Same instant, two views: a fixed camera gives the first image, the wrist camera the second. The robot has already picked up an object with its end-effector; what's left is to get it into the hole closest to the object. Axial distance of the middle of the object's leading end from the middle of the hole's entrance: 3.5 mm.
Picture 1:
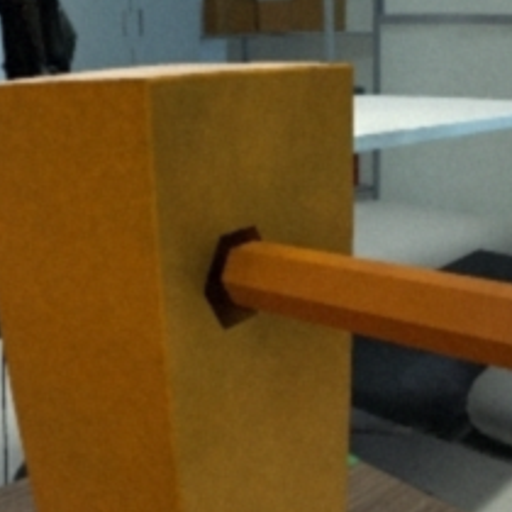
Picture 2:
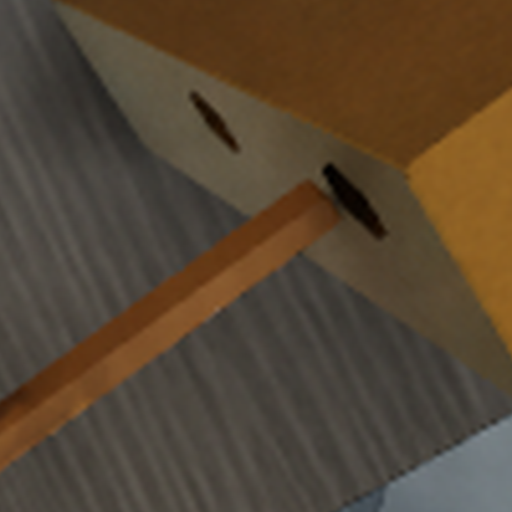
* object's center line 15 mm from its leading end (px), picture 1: [350, 291]
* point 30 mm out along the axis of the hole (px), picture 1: [471, 335]
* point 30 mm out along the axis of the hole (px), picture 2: [156, 346]
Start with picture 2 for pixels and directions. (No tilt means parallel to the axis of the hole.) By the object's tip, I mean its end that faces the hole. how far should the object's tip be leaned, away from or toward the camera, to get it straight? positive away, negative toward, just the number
-3°
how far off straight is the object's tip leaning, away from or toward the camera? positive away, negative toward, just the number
+3°
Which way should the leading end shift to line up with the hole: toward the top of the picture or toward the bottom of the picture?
down
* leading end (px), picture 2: [325, 199]
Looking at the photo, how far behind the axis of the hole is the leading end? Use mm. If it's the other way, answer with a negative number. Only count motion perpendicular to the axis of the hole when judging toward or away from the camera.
-4
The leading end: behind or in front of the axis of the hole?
in front
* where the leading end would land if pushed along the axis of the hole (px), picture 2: [348, 182]
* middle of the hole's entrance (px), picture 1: [239, 277]
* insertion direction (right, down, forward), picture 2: [0.81, -0.59, 0.02]
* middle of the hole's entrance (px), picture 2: [354, 201]
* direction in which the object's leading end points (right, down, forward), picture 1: [-0.75, -0.15, 0.64]
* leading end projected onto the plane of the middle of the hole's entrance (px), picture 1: [216, 265]
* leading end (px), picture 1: [239, 271]
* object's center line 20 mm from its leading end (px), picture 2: [192, 297]
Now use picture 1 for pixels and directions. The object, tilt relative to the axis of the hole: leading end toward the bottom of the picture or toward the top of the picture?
down
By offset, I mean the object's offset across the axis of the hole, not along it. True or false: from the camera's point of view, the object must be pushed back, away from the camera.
True
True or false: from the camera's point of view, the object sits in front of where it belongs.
True
